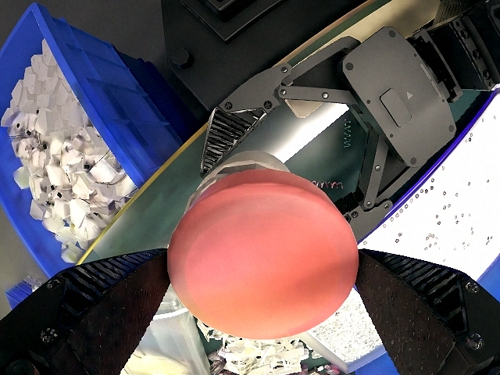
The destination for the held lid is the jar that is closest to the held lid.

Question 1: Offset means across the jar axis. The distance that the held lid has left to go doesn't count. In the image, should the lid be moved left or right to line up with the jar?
Left

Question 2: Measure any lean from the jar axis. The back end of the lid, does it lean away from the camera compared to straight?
Yes

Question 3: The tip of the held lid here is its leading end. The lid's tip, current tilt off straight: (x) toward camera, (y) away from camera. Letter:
x
